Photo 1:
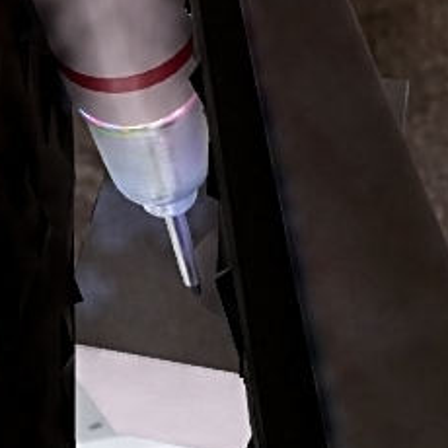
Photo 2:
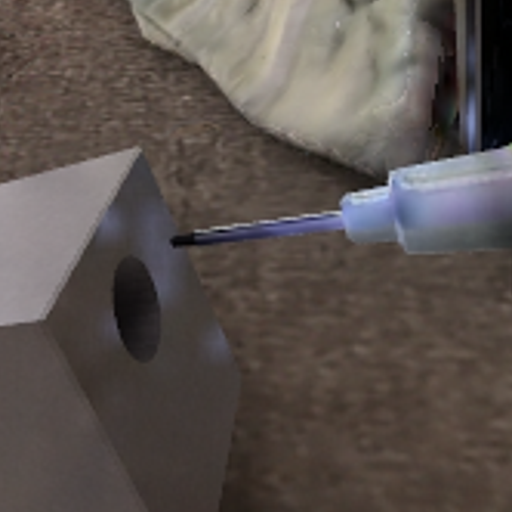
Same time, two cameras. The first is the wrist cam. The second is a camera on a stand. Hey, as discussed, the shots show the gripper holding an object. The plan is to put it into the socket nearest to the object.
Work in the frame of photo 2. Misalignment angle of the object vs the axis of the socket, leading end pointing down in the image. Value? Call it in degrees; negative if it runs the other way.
-3

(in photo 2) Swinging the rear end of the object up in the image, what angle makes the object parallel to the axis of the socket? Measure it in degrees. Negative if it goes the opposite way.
3

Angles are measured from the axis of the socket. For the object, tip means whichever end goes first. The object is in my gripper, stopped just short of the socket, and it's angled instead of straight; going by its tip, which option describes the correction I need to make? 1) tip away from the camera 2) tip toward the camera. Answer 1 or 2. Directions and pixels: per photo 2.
1

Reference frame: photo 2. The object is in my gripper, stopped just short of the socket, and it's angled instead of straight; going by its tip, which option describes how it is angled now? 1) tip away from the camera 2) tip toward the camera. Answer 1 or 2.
2

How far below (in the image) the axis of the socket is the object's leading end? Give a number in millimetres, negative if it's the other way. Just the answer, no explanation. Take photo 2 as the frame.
-7

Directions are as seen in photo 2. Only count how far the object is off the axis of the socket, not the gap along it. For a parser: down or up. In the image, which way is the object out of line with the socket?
up
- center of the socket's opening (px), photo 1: (243, 269)
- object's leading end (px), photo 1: (196, 292)
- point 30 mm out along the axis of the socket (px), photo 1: (230, 137)
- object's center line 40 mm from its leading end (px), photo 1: (126, 38)
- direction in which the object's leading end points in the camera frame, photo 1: [0.09, 0.63, 0.77]
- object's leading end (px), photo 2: (170, 242)
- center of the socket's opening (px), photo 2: (138, 308)
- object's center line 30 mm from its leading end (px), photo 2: (464, 204)
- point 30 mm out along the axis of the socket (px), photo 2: (417, 270)
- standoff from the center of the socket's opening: 5 mm
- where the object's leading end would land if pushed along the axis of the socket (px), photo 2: (129, 250)
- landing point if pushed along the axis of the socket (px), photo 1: (200, 310)

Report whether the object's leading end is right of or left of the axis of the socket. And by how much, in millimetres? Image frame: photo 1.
left, 6 mm

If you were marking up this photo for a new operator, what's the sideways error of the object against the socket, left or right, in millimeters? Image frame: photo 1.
Left, 6 mm
